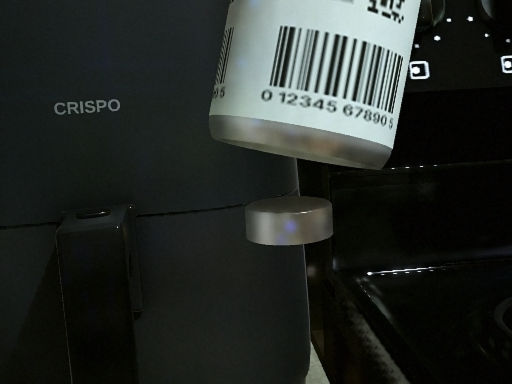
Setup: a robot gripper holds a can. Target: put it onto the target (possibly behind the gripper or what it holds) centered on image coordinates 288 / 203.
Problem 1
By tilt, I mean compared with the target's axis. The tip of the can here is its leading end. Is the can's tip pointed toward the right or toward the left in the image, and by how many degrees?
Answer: Toward the left, 13°

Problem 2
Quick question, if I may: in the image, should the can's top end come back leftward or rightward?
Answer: It should come back 13° leftward.

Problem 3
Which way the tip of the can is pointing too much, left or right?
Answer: It points too much to the left.

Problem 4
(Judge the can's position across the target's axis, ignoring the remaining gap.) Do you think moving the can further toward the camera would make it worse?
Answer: Yes

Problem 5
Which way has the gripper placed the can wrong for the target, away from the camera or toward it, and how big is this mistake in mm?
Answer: Toward the camera, 5.3 mm.

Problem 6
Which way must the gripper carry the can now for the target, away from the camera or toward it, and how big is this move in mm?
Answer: Away from the camera, 5.3 mm.

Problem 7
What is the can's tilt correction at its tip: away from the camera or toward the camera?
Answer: The tip needs 9° away from the camera.

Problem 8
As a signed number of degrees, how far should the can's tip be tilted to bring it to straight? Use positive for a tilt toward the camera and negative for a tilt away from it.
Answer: -9°

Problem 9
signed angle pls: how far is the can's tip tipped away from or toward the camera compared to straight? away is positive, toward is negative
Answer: -9°

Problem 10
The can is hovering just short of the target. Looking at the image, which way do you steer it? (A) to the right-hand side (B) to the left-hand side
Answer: B

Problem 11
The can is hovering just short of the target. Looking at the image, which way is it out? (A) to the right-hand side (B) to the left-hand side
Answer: A

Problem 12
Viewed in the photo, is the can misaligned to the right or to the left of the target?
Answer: Right
